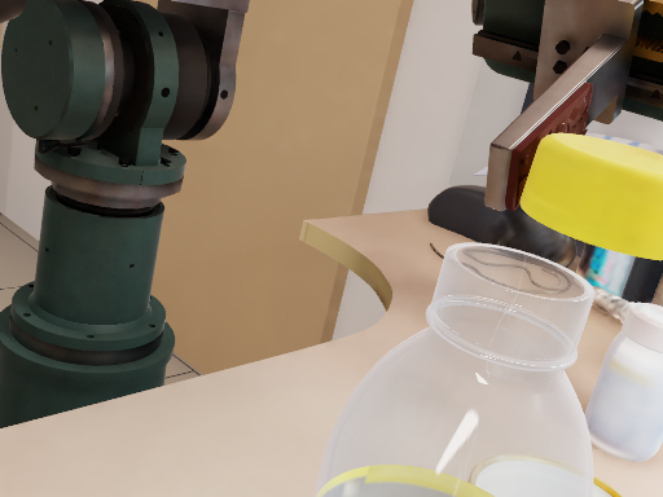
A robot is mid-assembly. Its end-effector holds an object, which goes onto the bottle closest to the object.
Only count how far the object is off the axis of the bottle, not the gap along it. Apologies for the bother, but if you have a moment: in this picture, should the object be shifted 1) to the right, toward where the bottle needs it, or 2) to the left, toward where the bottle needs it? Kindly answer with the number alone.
2
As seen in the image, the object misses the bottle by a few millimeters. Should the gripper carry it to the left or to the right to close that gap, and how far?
To the left, 15.7 mm
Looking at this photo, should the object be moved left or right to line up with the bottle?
It should be moved left.
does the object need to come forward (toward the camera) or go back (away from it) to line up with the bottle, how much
back, 3.8 mm
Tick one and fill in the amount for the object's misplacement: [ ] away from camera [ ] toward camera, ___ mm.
Toward camera, 3.8 mm
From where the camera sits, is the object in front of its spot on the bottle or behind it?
in front
